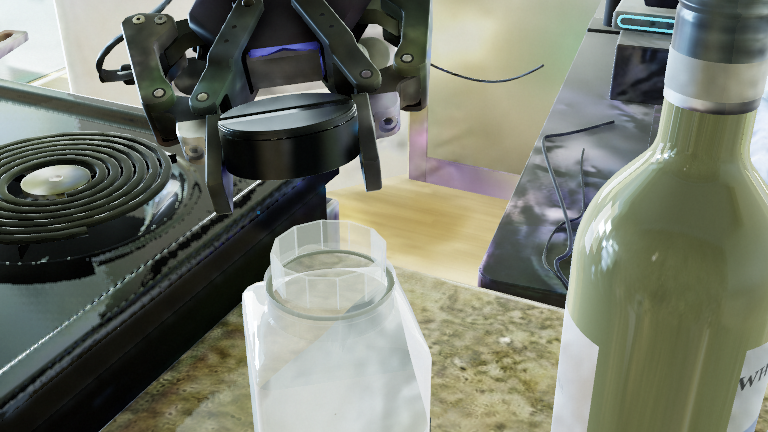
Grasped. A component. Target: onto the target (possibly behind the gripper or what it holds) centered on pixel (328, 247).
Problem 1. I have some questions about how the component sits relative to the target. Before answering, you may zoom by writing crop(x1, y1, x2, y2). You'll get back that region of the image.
crop(130, 0, 450, 320)
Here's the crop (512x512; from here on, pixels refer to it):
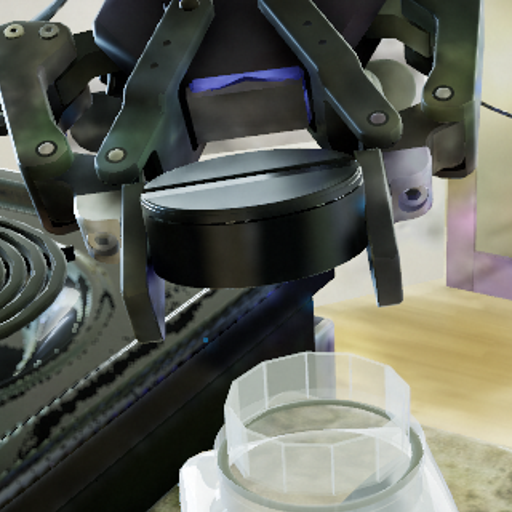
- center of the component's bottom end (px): [262, 251]
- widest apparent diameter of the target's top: 185 px
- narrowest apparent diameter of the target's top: 95 px
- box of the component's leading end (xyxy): [153, 217, 370, 289]
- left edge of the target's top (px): [223, 401]
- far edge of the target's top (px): [314, 350]
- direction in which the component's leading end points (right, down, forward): [0.11, 0.92, 0.38]
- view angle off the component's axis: 73 degrees
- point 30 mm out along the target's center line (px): [314, 294]
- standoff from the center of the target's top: 39.0 mm
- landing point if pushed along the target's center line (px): [270, 383]
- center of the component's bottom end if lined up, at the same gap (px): [312, 262]
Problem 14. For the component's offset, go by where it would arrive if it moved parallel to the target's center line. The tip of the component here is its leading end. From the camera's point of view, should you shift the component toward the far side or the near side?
The near side
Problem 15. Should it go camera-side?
Yes.
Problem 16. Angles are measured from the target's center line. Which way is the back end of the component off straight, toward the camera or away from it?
Away from the camera, by 7°.
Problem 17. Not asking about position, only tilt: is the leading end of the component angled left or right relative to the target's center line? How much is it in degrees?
right, 5 degrees
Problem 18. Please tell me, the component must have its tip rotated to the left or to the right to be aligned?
To the left.
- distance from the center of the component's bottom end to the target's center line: 14.7 mm
